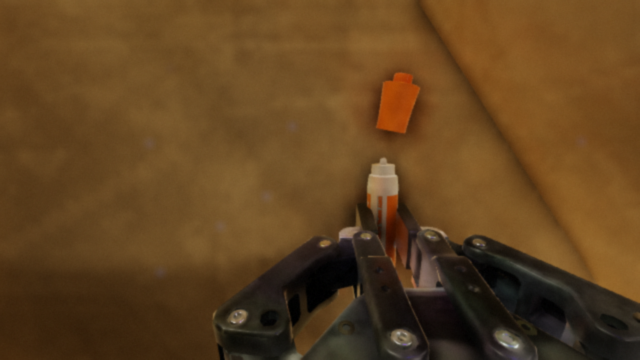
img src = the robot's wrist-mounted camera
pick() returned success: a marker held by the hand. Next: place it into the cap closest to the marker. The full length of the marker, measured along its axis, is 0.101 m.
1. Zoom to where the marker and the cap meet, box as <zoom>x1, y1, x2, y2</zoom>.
<zoom>300, 90, 440, 230</zoom>
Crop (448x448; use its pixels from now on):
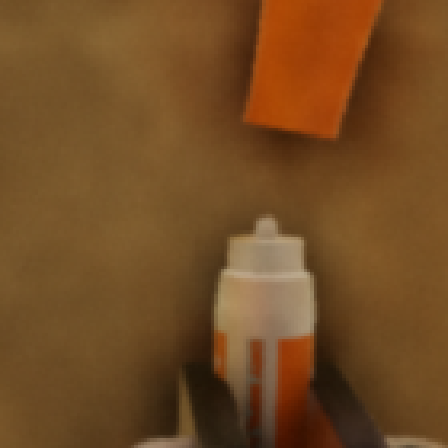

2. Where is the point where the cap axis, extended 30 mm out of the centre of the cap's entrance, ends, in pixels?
[248, 300]

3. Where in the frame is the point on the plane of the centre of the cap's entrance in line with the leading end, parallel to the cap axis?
[288, 129]

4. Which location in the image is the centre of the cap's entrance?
[289, 130]

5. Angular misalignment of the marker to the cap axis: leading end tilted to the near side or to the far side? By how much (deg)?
far side, 1 deg

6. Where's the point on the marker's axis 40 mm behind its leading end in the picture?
[260, 435]

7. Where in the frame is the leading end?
[267, 216]
